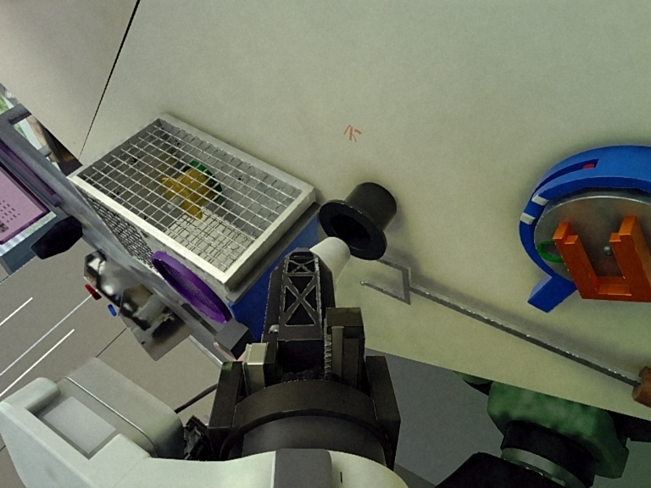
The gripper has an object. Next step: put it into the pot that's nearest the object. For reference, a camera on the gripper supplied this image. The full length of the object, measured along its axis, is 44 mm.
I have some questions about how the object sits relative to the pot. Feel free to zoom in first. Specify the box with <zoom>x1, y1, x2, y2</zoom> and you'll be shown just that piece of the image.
<zoom>300, 200, 400, 300</zoom>
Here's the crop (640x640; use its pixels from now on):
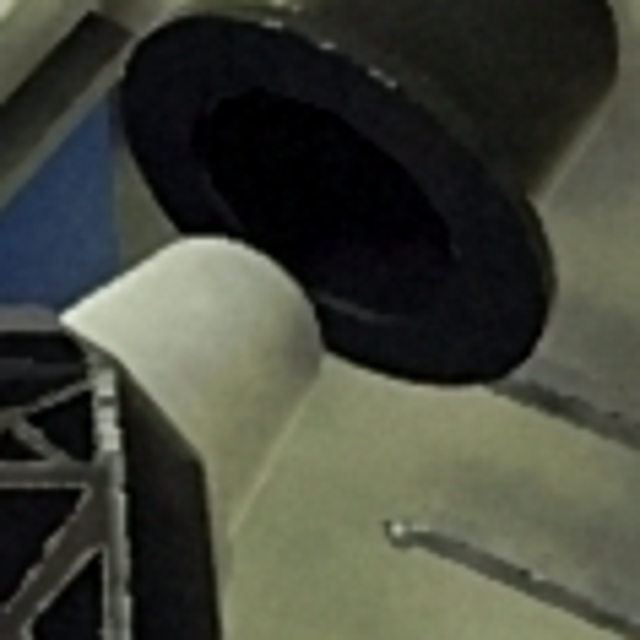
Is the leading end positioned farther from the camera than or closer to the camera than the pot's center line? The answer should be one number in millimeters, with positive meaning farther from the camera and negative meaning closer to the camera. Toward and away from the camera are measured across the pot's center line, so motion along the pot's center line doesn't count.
2.5
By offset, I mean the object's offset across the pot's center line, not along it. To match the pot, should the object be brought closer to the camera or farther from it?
Closer
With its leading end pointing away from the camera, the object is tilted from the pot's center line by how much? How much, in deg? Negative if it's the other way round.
21
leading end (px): (230, 328)
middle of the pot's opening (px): (322, 211)
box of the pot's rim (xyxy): [197, 94, 455, 321]
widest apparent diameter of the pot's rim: 305 px
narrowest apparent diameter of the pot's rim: 157 px
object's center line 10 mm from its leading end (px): (182, 379)
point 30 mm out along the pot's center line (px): (150, 425)
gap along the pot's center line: 15.4 mm
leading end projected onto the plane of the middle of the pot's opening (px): (316, 222)
